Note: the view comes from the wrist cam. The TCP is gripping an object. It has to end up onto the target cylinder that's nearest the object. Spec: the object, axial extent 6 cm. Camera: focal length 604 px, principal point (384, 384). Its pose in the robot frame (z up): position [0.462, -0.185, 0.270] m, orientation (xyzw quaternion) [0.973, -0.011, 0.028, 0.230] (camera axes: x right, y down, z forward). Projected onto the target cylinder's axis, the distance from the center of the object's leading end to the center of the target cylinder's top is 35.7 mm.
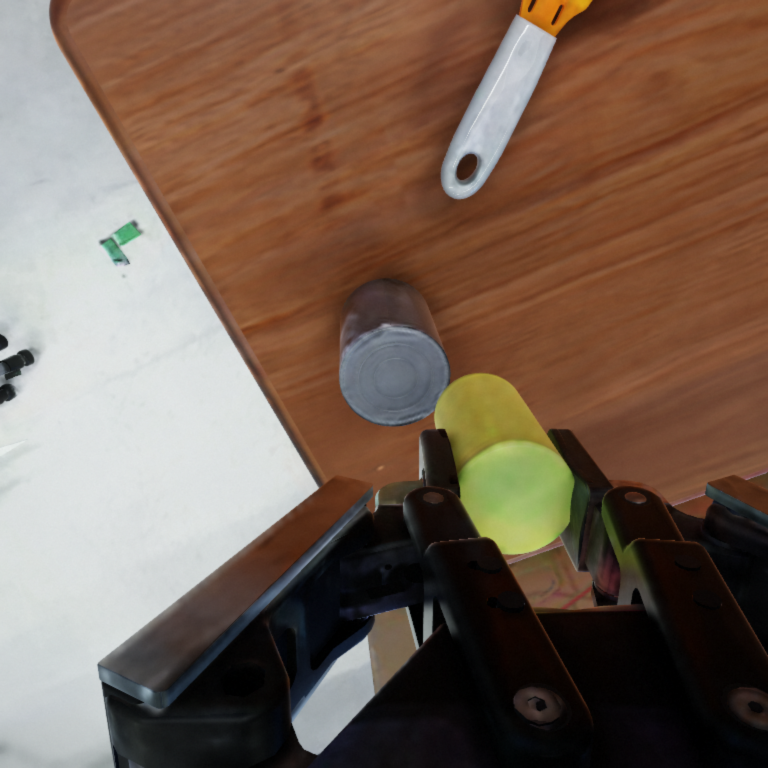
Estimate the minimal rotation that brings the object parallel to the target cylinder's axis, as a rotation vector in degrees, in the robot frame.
[10, 4, 0]
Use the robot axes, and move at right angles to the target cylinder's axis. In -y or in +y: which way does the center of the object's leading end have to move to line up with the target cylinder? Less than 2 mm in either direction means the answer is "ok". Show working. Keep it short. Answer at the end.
Move right ≈ -25.0 mm, along [0.96, 0.27, 0.00]
Move away from the camera ≈ -3.7 mm, along [0.27, -0.96, 0.00]
y: -25.0 × 0.27 + -3.7 × -0.96 = -3.2 mm
So: -y
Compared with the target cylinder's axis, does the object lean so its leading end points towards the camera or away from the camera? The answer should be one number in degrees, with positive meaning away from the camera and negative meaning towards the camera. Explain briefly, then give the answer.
If it were straight, the object would be seen about 32° from end-on
It's seen about 22° from end-on
Its back end leans 32 - 22 = 10° towards the camera, so its leading end points away from the camera
So: +10
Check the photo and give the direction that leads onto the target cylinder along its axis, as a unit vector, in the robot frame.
[0.00, 0.00, -1.00]
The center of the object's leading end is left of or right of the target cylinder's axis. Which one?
Right
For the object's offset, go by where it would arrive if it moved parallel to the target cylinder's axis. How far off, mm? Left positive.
-25.0 mm
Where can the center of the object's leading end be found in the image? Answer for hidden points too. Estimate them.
(478, 414)
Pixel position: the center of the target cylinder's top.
(395, 378)
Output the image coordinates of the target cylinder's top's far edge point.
(409, 425)
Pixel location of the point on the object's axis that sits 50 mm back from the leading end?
(507, 481)
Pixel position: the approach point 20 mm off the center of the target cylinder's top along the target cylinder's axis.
(399, 403)
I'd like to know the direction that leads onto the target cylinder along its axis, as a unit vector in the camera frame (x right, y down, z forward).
[-0.06, -0.45, 0.89]
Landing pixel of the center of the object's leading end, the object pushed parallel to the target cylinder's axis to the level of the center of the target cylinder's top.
(460, 369)
